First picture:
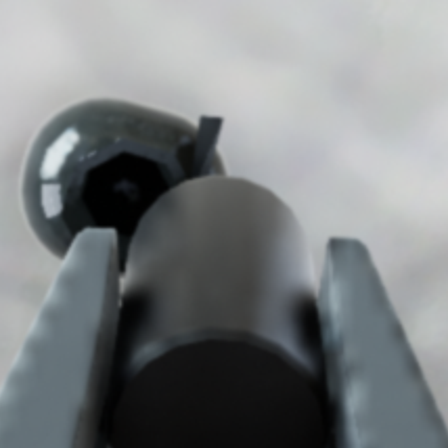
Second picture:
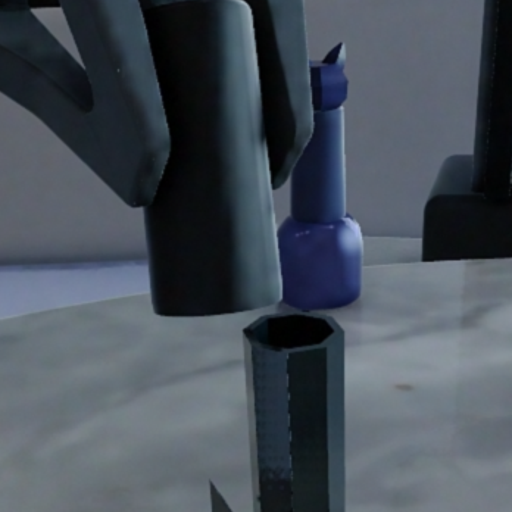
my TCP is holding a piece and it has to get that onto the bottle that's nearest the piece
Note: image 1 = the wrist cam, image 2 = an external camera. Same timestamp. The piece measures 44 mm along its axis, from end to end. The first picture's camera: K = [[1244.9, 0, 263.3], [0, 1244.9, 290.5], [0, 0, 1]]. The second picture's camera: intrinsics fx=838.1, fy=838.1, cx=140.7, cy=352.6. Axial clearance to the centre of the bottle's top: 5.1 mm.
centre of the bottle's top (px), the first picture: (130, 207)
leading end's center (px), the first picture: (220, 261)
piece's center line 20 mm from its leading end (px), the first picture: (219, 327)
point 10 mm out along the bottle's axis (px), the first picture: (131, 212)
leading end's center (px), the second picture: (217, 304)
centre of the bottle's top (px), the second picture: (292, 330)
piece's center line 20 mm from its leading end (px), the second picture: (204, 176)
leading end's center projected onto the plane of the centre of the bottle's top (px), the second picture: (219, 333)
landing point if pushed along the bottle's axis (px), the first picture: (216, 258)
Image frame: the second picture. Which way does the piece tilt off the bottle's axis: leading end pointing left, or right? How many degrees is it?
3 degrees right
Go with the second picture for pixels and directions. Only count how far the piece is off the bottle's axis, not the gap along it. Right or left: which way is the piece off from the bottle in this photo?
It's off to the left.
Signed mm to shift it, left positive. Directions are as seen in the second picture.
-11.7 mm
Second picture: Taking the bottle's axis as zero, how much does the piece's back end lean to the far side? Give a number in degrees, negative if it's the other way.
14
